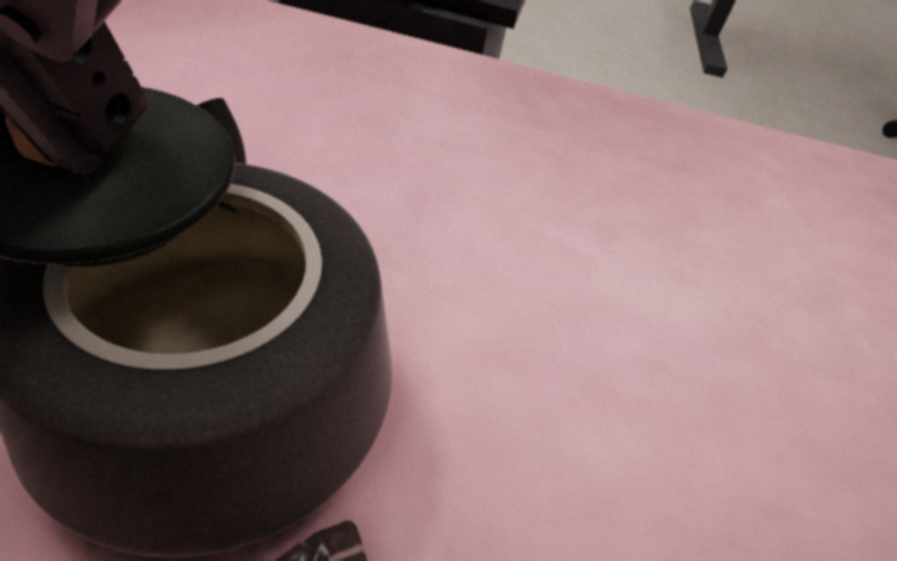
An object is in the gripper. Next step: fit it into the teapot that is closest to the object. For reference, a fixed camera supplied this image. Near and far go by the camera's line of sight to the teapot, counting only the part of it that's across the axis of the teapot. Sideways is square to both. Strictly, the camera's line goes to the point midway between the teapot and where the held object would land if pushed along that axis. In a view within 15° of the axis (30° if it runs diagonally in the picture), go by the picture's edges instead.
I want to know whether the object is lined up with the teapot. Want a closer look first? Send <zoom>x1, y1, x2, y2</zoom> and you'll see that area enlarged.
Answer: <zoom>0, 11, 550, 561</zoom>
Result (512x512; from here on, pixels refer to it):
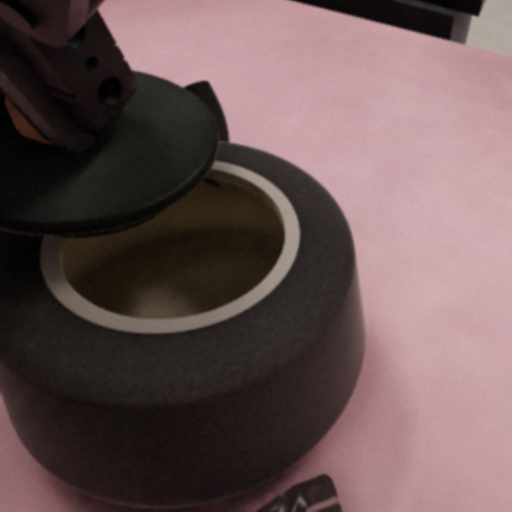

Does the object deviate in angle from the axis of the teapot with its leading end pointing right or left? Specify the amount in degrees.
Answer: 0°

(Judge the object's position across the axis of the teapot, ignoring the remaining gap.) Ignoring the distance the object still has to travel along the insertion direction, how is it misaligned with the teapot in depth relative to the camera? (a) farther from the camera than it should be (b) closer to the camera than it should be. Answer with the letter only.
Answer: a

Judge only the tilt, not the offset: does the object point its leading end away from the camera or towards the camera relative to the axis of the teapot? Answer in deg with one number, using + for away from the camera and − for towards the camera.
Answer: 1
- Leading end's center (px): (97, 177)
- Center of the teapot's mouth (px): (178, 233)
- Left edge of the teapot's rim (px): (58, 260)
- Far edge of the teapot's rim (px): (156, 168)
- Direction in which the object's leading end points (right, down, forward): [-0.17, 0.66, 0.73]
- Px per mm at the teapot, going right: 4.4
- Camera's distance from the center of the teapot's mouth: 14.7 cm
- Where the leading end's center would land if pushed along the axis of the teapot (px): (99, 185)
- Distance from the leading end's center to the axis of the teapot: 26.9 mm
